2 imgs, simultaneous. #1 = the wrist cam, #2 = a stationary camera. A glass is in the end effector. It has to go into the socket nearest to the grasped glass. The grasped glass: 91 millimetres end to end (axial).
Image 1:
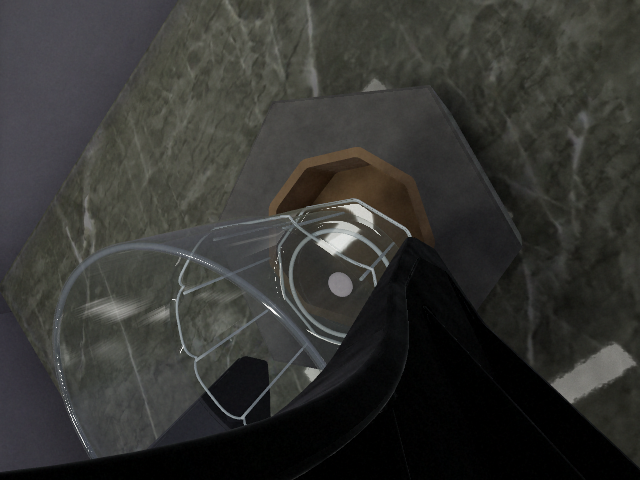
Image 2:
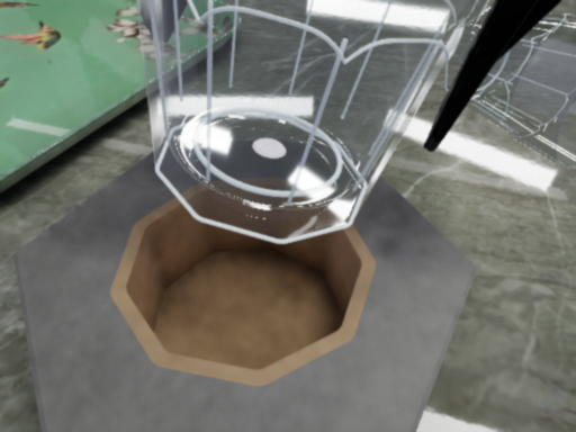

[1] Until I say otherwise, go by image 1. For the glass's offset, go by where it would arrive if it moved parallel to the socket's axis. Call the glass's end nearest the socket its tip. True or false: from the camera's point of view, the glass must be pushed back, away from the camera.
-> True
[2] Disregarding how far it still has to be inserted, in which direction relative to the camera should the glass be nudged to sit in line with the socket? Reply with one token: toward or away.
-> away
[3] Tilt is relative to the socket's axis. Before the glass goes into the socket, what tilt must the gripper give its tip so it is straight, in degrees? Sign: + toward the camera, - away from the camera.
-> -5°
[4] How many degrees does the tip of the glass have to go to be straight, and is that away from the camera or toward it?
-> 5°, away from the camera
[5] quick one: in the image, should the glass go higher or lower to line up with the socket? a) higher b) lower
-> a
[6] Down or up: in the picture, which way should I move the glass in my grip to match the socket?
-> up
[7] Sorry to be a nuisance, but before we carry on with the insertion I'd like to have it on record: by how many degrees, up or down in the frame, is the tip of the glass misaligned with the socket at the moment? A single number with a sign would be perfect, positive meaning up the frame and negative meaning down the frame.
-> +10°
